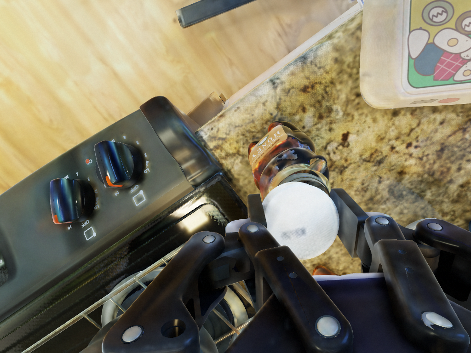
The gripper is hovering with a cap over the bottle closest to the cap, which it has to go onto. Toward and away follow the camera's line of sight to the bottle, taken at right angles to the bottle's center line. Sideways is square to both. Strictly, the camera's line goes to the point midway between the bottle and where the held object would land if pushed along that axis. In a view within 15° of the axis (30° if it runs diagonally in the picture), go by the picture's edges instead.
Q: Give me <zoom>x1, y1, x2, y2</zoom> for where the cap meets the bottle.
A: <zoom>220, 150, 370, 300</zoom>
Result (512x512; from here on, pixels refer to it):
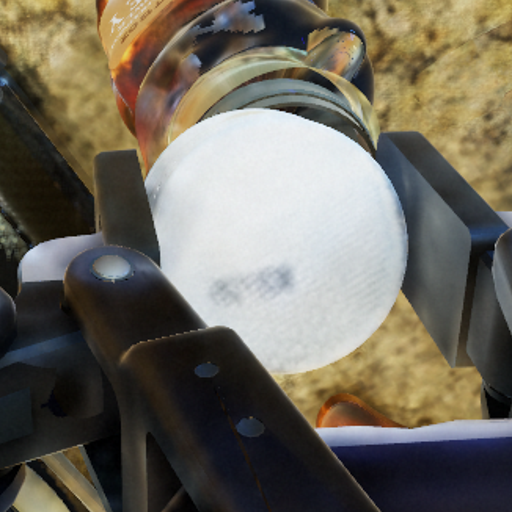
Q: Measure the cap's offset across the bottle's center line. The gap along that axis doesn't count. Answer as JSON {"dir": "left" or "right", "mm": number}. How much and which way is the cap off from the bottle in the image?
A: {"dir": "left", "mm": 8}
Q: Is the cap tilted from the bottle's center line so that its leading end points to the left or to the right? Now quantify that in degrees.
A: 7.9 degrees left
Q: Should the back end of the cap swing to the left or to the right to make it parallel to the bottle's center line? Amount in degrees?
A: 7.9 degrees left
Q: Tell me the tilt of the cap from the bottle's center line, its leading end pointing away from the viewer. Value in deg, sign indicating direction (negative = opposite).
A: 16.9
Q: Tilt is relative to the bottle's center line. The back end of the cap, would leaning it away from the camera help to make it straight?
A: Yes
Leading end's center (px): x=254, y=227
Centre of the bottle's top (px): x=288, y=188
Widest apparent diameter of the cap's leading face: 240 px
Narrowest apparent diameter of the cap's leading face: 236 px
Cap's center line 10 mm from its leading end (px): x=267, y=237
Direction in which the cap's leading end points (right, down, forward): [0.00, -0.02, 1.00]
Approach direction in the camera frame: [0.00, -0.34, 0.94]
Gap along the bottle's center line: 10 mm
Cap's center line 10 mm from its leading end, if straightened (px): x=266, y=256
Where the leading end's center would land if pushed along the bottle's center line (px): x=244, y=202
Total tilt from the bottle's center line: 18.6 degrees
